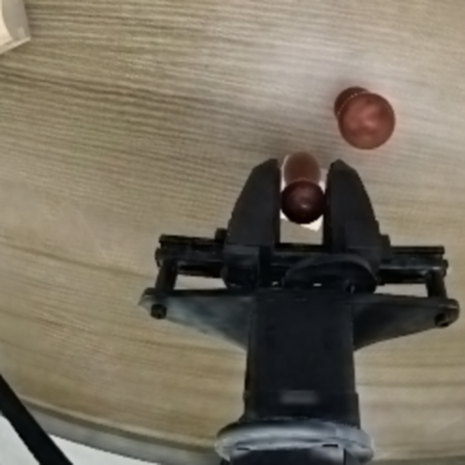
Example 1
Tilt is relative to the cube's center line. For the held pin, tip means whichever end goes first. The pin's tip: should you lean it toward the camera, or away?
toward

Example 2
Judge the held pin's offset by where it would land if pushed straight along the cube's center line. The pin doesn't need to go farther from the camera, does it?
Yes, it does.

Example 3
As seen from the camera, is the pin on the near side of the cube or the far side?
near
